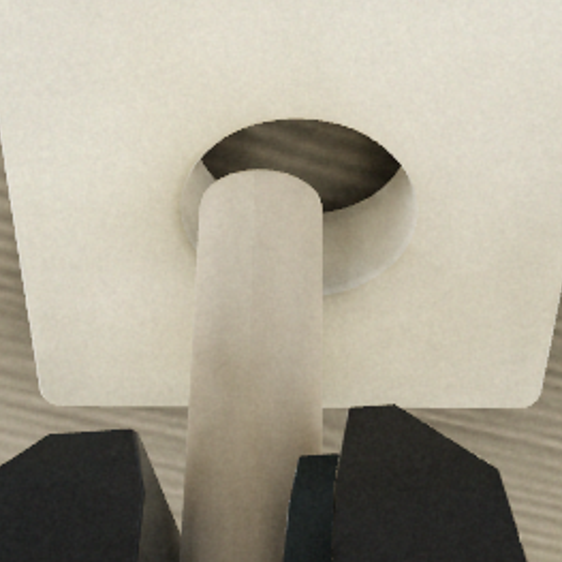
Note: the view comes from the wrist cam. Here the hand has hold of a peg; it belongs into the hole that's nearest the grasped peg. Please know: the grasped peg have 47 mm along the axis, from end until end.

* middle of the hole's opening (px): (300, 214)
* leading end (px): (261, 200)
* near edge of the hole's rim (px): (305, 122)
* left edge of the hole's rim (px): (182, 209)
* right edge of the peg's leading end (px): (322, 201)
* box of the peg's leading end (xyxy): [200, 164, 322, 232]
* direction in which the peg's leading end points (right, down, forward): [-0.05, -0.84, 0.54]
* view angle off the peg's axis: 56 degrees
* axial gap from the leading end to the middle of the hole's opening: 1.7 mm
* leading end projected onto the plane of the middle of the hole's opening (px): (262, 185)
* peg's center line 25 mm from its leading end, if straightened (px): (245, 467)
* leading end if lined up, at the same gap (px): (299, 229)
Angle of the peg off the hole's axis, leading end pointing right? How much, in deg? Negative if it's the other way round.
-1
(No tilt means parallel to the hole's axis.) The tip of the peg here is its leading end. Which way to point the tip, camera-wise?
Away from the camera.
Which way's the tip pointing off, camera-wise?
Toward the camera.
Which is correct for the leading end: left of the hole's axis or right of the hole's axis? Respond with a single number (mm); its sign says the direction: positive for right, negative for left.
-2.9
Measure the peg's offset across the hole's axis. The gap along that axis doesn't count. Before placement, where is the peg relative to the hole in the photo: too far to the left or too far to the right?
It's too far to the left.
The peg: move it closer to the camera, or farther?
Farther
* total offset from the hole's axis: 4.0 mm
